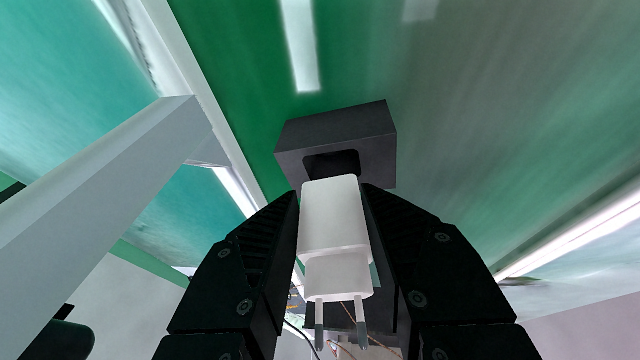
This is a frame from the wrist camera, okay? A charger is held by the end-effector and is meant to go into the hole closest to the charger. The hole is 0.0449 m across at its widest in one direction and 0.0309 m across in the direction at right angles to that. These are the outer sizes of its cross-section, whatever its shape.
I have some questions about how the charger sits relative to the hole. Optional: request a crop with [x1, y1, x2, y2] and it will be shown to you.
[140, 30, 470, 360]
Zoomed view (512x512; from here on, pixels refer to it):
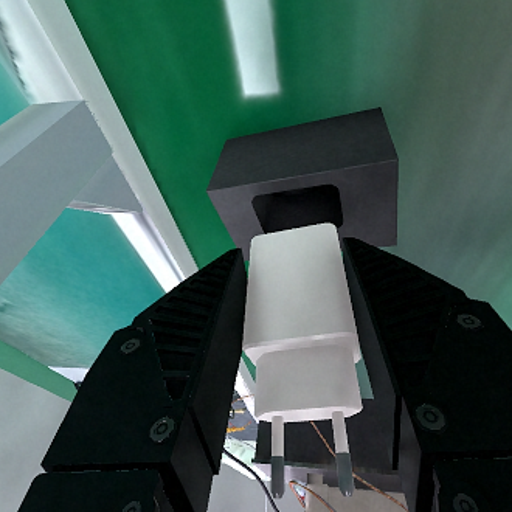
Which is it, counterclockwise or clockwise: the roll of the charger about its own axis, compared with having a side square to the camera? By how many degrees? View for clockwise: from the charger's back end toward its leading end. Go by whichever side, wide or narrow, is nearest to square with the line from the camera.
10 deg counterclockwise
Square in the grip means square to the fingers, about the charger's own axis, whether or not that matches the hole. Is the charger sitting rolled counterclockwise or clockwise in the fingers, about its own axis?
Counterclockwise
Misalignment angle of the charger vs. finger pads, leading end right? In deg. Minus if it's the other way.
0
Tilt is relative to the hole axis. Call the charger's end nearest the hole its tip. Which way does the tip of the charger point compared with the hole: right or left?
Left
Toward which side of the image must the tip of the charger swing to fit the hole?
Right
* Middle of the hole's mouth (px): [298, 212]
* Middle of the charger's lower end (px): [296, 246]
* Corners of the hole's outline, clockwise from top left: [248, 196], [337, 182], [344, 227], [265, 237]
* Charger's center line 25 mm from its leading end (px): [299, 290]
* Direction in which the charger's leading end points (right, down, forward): [-0.01, -0.71, 0.71]
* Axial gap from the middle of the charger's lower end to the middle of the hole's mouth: 23 mm
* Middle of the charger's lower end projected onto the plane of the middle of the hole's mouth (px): [298, 212]
